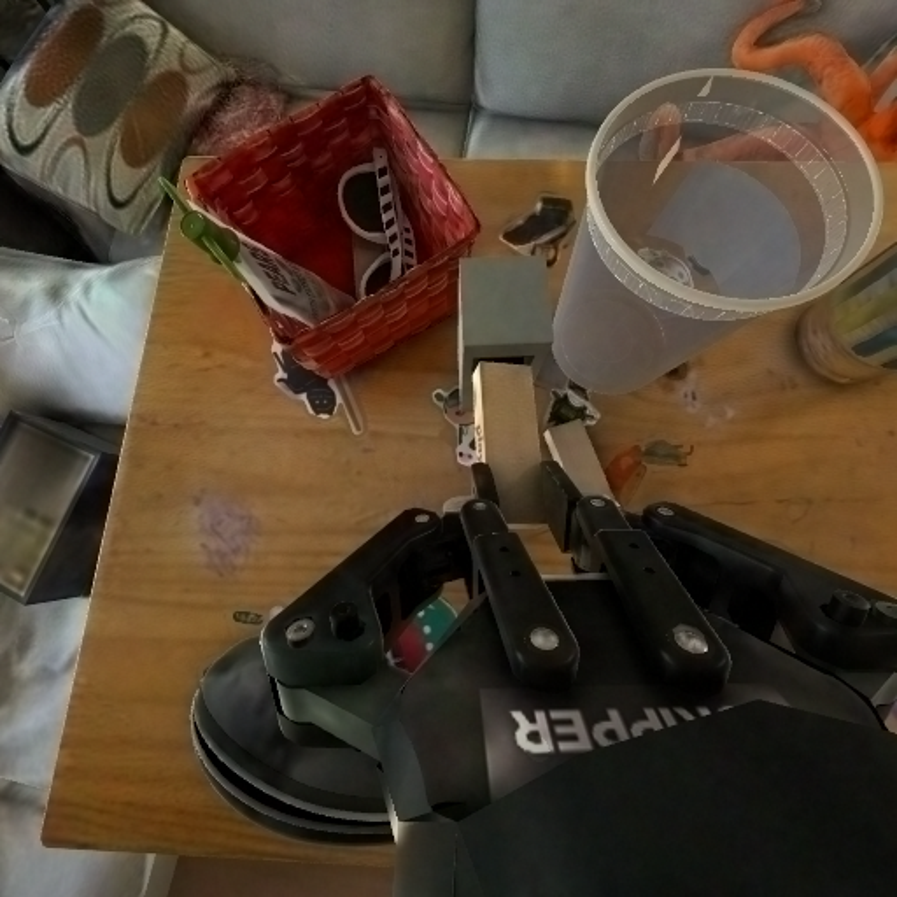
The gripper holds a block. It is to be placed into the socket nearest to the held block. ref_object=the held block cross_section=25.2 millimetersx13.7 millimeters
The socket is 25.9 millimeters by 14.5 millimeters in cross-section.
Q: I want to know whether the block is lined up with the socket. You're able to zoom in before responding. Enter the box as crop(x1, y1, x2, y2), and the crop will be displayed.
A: crop(330, 280, 600, 550)
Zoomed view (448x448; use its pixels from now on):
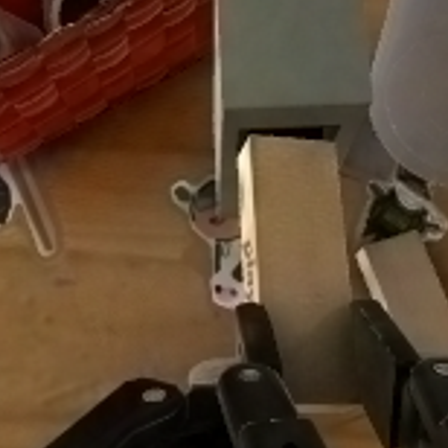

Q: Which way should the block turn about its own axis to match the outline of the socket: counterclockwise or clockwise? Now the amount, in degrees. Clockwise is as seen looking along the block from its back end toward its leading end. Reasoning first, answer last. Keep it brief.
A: Across its leading end, its midline runs from x=242, y=146 to x=326, y=153
Matched to the socket, that would run from x=241, y=151 to x=329, y=148
So it's rolled about 12° clockwise
Answer: 12 degrees counterclockwise

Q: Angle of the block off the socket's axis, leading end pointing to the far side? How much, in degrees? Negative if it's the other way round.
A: +8

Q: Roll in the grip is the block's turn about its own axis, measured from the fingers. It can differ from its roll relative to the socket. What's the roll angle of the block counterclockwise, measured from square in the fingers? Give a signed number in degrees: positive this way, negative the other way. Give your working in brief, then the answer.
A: Across its leading end, its midline runs from x=242, y=146 to x=326, y=153
Square in the fingers, that would run from x=241, y=150 to x=328, y=149
So it's rolled about 10° clockwise
Answer: -10

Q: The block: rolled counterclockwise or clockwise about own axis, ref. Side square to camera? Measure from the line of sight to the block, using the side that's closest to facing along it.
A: clockwise
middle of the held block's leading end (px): x=285, y=150
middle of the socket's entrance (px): x=286, y=138
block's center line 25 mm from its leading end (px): x=291, y=229
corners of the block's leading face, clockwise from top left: x=249, y=133, x=335, y=140, x=318, y=165, x=237, y=158
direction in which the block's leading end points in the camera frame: [-0.02, -0.94, 0.34]
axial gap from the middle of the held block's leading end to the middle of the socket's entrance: 10.2 mm
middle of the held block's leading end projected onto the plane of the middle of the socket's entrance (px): x=283, y=117
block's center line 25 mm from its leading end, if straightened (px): x=290, y=233
